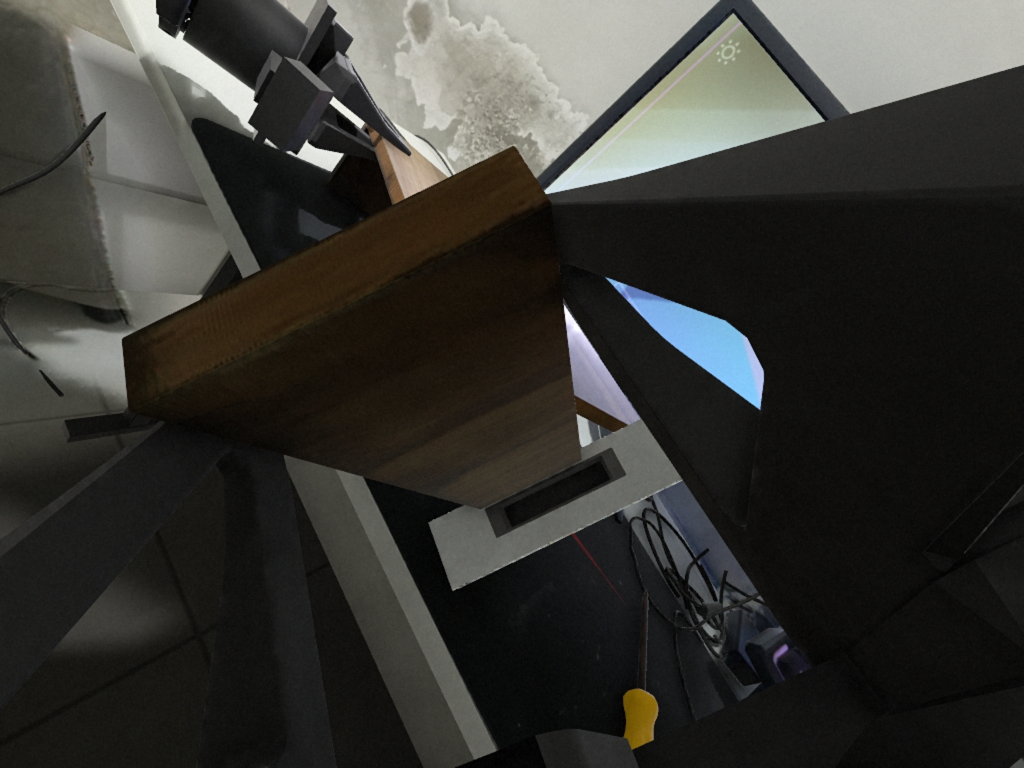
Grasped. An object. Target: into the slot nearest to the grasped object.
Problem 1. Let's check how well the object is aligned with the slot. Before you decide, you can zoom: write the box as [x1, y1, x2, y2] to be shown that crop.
[280, 250, 650, 620]
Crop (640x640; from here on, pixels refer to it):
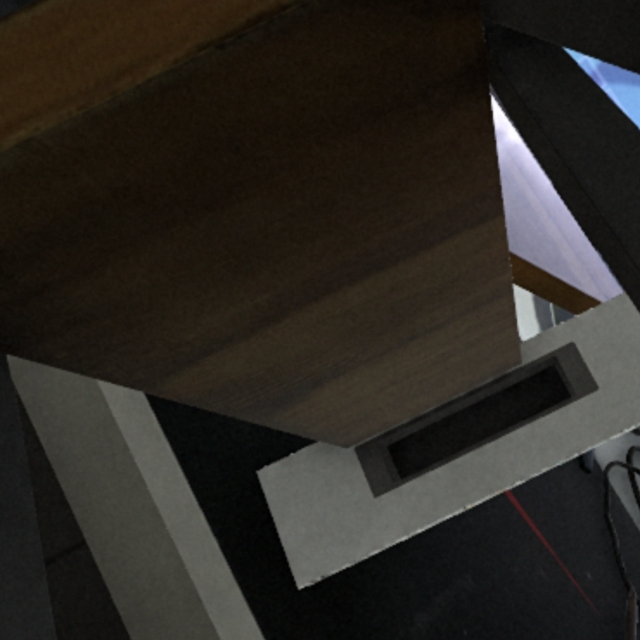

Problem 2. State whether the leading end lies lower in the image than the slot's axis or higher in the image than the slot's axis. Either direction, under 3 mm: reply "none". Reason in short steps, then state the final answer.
Leading end at x=426, y=388, slot at x=475, y=418
Gap along the axis ≈ 1.7 mm
Pushed straight in, it lands at x=427, y=389
Its miss has a component of 30.6 px up in the image
Scale that way ≈ 3.05 px/mm
Offset = 30.6 / 3.05 = 10.0 mm
So: higher

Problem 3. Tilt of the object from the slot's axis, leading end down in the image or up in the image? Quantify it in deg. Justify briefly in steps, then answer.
Leading end at x=426, y=388
50 mm back along its center line: x=401, y=363
If it were straight, that would be at x=401, y=365
The difference has a component of 1.9 px up in the image
At about 3.65 px/mm, that's 1.9 / 3.65 = 0.5 mm
Its rear end leans asin(0.5 / 50) = 1° that way, so its leading end points down in the image
So: down, 1°

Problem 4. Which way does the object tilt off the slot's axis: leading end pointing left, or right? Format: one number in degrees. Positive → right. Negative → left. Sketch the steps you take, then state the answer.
Leading end at x=426, y=388
50 mm back along its center line: x=401, y=363
If it were straight, that would be at x=401, y=365
The difference has a component of 0.2 px left
At about 3.6 px/mm, that's 0.2 / 3.6 = 0.1 mm
Its rear end leans asin(0.1 / 50) = 0° that way
So: 0

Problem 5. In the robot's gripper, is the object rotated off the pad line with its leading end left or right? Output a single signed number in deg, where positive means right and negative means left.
-2

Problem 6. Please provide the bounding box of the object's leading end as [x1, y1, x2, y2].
[331, 328, 522, 449]

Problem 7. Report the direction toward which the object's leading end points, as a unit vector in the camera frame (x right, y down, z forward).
[0.17, 0.33, 0.93]

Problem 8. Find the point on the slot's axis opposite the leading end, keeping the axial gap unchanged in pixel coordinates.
x=474, y=418

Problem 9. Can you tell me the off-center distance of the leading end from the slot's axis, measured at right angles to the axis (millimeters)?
18.8 mm
